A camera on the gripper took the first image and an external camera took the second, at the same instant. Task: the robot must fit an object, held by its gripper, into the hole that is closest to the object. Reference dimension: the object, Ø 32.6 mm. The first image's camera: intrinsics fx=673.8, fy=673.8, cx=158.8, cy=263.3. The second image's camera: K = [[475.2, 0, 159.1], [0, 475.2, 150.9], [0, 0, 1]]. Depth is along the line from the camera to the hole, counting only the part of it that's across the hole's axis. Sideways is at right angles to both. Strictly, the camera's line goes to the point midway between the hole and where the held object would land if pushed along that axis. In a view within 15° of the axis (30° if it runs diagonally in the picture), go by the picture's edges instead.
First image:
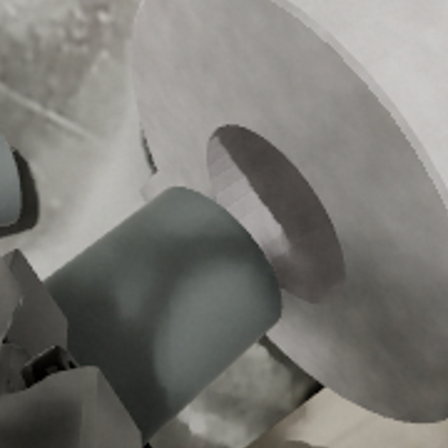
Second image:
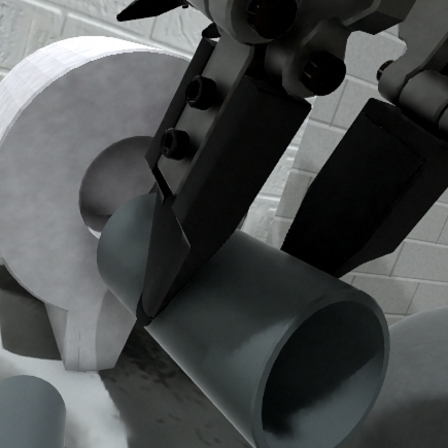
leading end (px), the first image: (217, 258)
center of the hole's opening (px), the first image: (270, 217)
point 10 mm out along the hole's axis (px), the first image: (224, 248)
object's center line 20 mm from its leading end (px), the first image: (139, 323)
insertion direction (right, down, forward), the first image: [0.81, -0.53, 0.26]
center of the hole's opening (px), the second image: (137, 193)
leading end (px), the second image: (148, 246)
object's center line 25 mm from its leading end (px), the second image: (193, 280)
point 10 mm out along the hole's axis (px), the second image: (149, 206)
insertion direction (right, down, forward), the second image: [-0.39, -0.28, 0.88]
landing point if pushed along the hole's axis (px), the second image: (140, 236)
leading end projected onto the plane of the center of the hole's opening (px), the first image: (245, 239)
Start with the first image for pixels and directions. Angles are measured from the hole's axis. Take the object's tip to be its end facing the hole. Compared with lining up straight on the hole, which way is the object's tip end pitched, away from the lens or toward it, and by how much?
Away from the lens, 6°
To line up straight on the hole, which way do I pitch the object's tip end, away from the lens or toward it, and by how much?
Toward the lens, 6°
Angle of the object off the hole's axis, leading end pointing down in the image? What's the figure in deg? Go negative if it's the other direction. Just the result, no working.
-5
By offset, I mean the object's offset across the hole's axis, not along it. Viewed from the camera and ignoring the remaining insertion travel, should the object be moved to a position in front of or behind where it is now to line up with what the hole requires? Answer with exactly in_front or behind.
in_front
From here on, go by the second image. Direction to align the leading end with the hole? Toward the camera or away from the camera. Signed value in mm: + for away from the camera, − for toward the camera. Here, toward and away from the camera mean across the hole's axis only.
-12.1
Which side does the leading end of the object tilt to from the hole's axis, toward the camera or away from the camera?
away
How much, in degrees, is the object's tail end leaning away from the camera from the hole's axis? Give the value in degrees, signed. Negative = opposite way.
-2
